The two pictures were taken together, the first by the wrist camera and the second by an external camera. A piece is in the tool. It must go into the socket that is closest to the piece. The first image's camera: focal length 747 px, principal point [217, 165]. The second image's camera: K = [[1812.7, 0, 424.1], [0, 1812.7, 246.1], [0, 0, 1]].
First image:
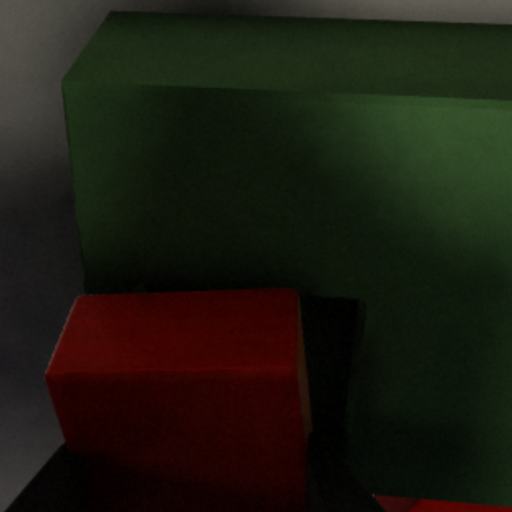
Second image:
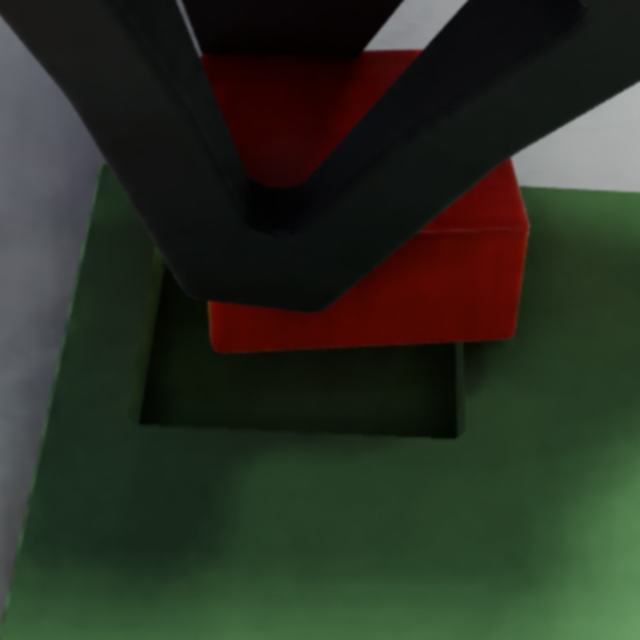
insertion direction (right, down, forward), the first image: [0.10, -0.50, 0.86]
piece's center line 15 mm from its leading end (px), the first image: [185, 457]
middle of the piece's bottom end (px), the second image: [350, 248]
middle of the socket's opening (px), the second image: [304, 314]
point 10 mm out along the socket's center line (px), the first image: [240, 430]
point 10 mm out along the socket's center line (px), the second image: [306, 244]
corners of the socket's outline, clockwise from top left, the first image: [130, 283], [368, 299], [347, 461], [142, 443]
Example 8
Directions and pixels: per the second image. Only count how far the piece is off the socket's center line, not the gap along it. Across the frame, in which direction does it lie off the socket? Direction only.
right
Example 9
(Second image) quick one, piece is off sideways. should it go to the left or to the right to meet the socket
to the left
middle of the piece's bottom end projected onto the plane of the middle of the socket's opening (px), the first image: [203, 353]
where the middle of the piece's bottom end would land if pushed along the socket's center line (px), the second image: [348, 275]
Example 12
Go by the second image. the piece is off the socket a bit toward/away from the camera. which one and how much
away, 6.5 mm
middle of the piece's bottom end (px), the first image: [199, 372]
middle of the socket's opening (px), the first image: [245, 378]
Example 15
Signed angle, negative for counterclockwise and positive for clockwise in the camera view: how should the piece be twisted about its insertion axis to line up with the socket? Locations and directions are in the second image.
8°
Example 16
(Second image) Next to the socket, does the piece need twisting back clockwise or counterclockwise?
clockwise
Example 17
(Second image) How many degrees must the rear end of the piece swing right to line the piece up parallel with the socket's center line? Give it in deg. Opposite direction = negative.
0
